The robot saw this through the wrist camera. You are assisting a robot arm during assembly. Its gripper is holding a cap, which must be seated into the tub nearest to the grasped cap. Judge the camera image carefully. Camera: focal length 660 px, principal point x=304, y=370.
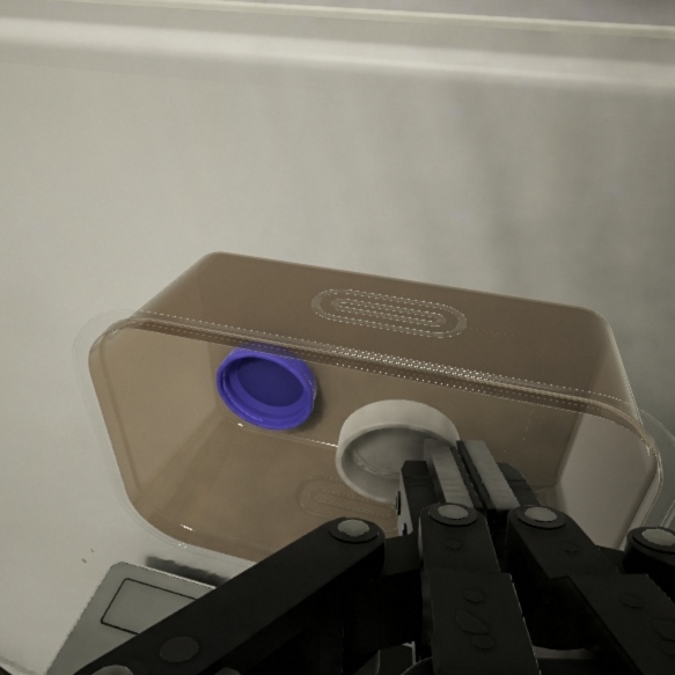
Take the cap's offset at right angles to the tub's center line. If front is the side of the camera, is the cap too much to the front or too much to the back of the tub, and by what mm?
Too much to the front, 40.0 mm.
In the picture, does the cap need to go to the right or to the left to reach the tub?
It needs to go to the left.
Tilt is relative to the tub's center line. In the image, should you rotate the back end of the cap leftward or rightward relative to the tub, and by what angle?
Leftward, 9.6°
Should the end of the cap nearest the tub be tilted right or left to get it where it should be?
right
